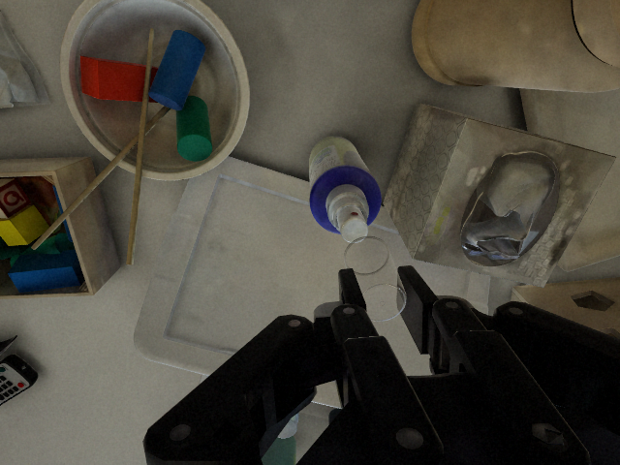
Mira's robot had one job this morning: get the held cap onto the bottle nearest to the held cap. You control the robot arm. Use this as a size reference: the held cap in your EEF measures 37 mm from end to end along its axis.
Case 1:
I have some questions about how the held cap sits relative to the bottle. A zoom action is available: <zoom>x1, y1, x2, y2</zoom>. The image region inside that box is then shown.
<zoom>310, 200, 450, 340</zoom>
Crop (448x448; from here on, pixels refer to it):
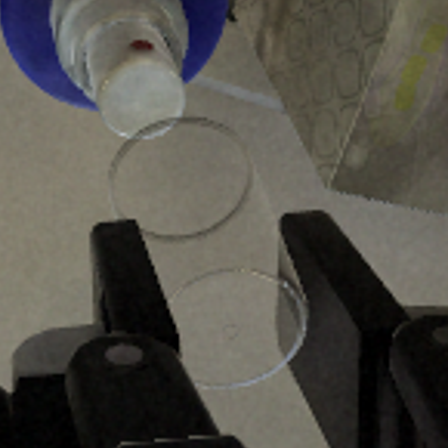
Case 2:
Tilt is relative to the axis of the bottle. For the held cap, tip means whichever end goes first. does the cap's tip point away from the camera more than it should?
no
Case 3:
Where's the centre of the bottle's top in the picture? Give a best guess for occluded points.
(142, 100)
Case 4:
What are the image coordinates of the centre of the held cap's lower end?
(180, 180)
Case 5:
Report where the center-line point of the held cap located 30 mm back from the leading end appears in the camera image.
(219, 299)
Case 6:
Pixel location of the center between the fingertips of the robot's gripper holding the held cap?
(207, 273)
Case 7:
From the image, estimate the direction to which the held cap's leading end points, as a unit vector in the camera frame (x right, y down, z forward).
[-0.04, -0.48, 0.88]
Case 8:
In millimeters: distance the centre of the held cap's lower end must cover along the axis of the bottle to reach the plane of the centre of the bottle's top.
29.6 mm
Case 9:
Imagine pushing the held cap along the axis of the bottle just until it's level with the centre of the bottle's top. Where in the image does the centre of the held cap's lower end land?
(156, 106)
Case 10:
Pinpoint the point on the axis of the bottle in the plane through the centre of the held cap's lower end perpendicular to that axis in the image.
(163, 173)
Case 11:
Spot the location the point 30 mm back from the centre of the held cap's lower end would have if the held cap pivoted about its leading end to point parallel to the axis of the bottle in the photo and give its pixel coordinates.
(212, 280)
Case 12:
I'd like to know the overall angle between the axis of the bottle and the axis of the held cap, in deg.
6 deg
